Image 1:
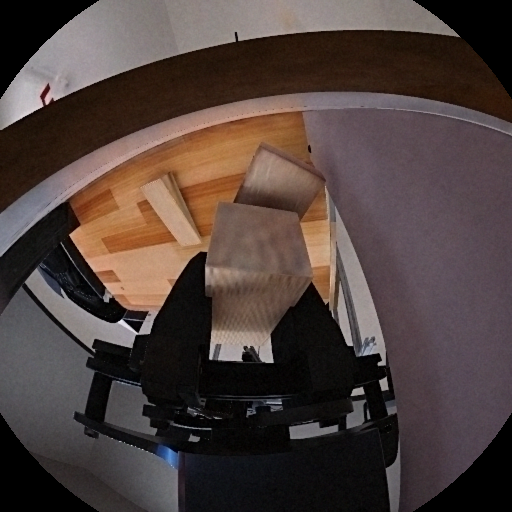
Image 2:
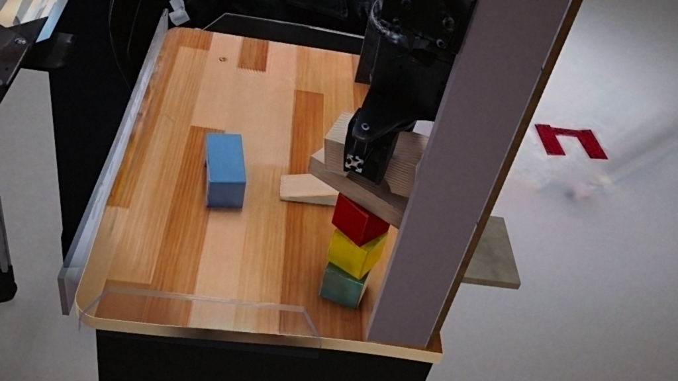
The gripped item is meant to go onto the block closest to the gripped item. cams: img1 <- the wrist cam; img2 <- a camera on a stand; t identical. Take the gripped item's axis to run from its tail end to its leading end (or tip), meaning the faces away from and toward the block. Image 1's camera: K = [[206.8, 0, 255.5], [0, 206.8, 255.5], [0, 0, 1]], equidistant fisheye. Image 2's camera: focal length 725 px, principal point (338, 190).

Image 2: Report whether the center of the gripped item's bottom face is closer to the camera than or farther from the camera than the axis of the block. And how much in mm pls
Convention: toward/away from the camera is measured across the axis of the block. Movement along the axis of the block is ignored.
0 mm

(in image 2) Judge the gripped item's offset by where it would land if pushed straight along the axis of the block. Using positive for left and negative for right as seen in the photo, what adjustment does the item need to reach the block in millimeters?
-2 mm

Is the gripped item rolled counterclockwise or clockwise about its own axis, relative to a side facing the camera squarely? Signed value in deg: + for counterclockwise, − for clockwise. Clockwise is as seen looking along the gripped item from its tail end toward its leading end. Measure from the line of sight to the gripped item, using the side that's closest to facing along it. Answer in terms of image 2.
-20

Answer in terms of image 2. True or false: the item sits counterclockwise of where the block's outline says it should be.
True.

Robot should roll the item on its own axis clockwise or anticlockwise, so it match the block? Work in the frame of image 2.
clockwise

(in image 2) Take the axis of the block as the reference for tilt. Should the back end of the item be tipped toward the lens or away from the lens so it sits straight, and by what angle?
Away from the lens, 8°

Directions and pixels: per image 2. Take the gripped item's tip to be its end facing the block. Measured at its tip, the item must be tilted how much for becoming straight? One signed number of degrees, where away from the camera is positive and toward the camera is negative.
-8°

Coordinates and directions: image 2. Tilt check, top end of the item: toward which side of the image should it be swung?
Right

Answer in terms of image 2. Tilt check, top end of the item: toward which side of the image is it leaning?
Left

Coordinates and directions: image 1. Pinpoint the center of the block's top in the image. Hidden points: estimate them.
(246, 248)

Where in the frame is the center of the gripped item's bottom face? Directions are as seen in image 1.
(245, 261)

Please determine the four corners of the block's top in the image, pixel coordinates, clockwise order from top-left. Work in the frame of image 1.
(257, 145), (327, 181), (241, 308), (197, 291)

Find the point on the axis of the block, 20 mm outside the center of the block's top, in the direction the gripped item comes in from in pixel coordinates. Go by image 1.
(239, 279)

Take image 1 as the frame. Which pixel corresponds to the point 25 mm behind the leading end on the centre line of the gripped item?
(245, 311)

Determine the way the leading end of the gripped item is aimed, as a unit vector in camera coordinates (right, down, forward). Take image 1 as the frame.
[-0.02, -0.74, 0.67]

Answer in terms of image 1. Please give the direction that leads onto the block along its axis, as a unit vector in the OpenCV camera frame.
[0.12, -0.63, 0.77]

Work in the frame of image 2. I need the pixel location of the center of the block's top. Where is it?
(376, 179)

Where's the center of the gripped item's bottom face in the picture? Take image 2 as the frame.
(376, 170)

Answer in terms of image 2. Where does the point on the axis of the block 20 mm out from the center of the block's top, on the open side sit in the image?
(383, 155)

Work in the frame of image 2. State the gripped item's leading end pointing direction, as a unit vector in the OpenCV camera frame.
[0.00, 0.69, 0.72]

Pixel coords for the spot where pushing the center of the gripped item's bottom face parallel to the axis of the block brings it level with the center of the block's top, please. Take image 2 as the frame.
(374, 179)

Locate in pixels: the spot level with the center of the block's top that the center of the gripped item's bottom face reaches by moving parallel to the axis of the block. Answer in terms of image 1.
(247, 251)
